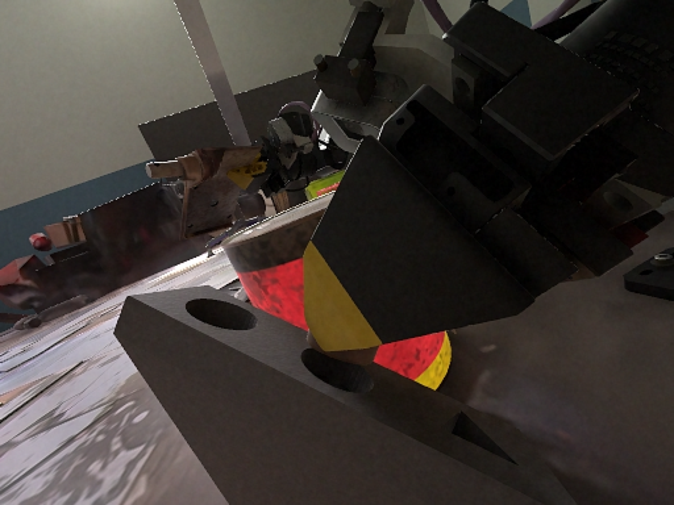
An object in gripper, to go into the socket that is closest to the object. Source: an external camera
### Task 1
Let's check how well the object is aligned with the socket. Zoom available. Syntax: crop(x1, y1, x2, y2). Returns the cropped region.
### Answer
crop(250, 320, 390, 460)
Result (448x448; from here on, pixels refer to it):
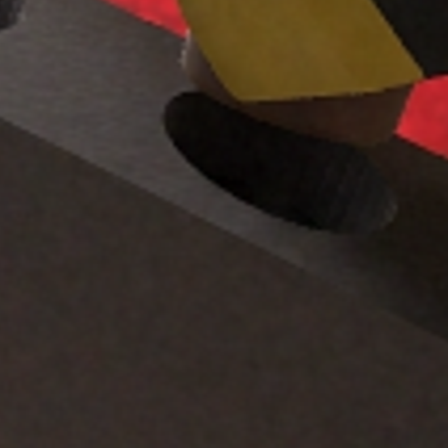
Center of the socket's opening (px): [279, 153]
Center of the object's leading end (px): [285, 102]
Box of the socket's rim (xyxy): [162, 88, 394, 233]
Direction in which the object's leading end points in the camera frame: [-0.30, 0.95, -0.12]
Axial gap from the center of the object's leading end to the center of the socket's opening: 6 mm
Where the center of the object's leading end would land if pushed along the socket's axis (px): [267, 146]

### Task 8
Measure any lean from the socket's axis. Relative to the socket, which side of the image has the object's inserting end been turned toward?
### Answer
Right

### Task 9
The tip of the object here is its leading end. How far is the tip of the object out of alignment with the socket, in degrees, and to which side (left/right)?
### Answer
5 degrees, right

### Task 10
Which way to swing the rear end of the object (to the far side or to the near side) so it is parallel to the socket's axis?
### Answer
Near side

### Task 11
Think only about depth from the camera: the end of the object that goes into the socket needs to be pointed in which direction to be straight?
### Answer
Away from the camera
